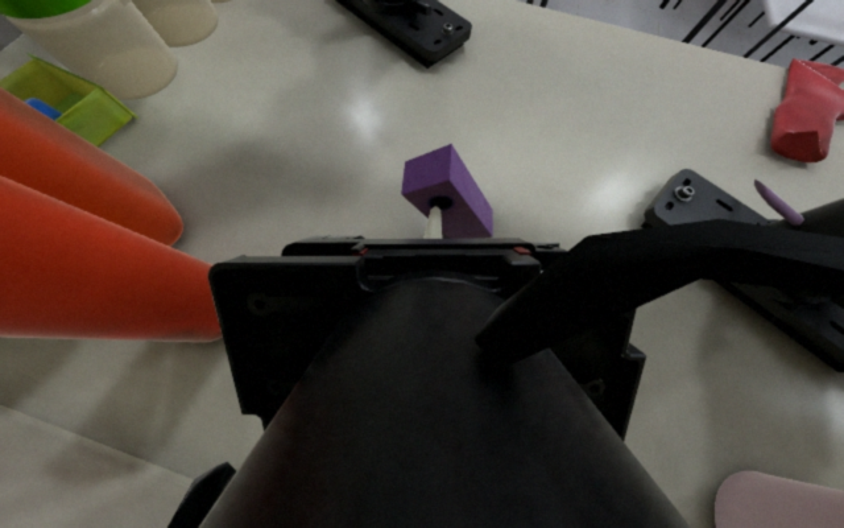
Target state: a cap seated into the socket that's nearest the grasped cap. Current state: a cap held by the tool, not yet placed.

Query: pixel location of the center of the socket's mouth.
[441, 203]

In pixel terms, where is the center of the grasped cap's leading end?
[435, 207]

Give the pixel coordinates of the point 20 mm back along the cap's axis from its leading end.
[433, 237]

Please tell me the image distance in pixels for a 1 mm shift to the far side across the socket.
0.9

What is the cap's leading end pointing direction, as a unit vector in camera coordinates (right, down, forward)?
[0.10, -0.98, 0.19]

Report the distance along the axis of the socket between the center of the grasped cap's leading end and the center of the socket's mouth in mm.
4 mm

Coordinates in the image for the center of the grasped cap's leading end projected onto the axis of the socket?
[440, 207]

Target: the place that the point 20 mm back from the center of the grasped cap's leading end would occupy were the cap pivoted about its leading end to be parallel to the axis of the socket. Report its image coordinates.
[434, 235]

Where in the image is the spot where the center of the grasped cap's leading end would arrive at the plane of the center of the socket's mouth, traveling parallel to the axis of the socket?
[436, 202]

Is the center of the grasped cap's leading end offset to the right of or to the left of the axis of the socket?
left

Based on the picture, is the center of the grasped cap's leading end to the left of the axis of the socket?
yes

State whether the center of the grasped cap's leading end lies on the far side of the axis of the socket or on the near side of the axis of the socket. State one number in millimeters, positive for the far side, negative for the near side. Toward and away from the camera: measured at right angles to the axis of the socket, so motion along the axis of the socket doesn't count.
0

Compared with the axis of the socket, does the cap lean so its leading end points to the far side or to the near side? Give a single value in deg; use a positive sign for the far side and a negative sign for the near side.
-8
